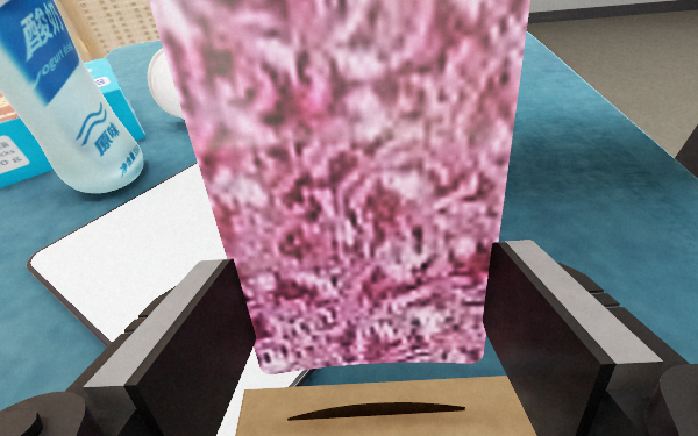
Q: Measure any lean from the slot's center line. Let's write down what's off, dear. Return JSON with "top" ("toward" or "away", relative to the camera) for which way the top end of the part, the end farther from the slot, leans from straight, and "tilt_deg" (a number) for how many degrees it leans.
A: {"top": "away", "tilt_deg": 18}
